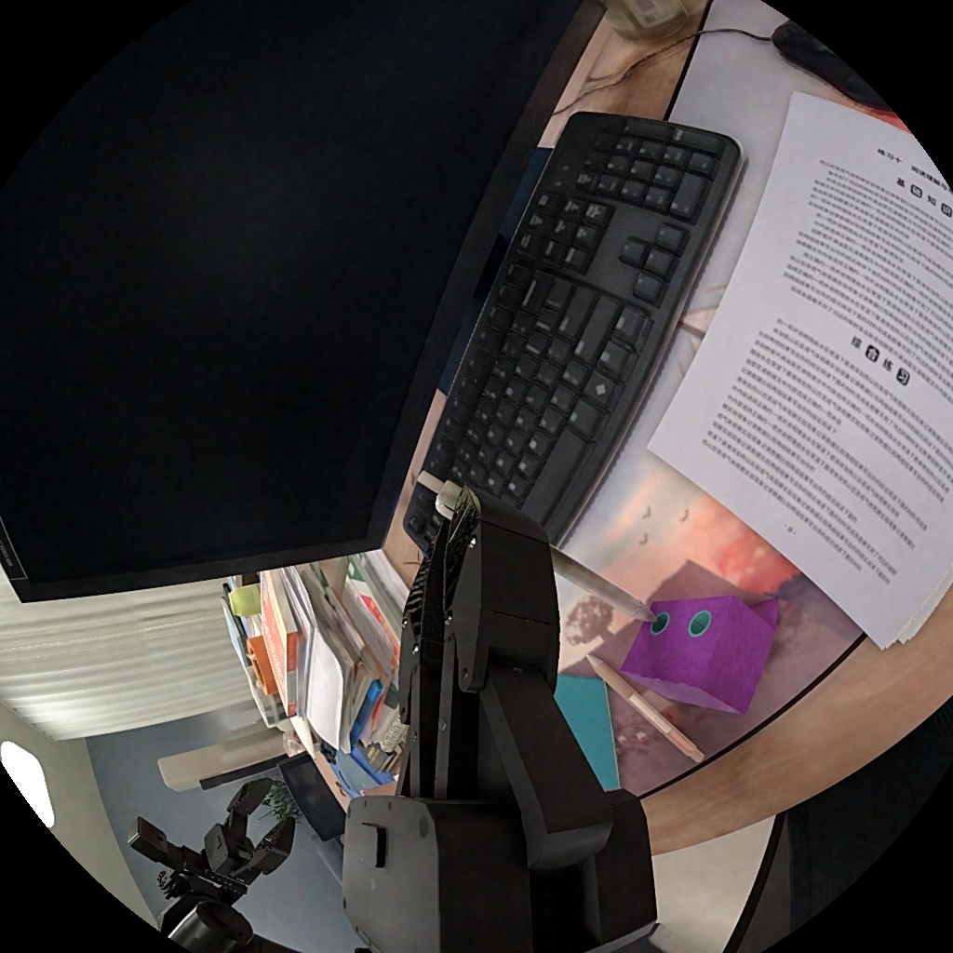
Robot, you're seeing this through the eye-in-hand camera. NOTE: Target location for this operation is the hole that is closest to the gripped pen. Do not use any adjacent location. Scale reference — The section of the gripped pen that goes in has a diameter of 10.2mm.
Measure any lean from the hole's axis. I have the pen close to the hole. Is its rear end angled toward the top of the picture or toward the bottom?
Bottom
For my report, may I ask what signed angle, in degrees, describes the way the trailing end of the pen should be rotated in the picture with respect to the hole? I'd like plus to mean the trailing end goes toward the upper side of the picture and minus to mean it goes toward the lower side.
+3°
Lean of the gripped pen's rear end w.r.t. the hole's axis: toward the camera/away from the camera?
toward
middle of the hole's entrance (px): (659, 623)
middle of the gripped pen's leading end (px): (656, 620)
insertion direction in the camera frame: [0.82, 0.58, 0.00]
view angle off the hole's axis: 55°
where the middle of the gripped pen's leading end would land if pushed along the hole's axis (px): (659, 623)
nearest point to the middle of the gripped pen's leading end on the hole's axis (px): (656, 621)
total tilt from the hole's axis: 4°
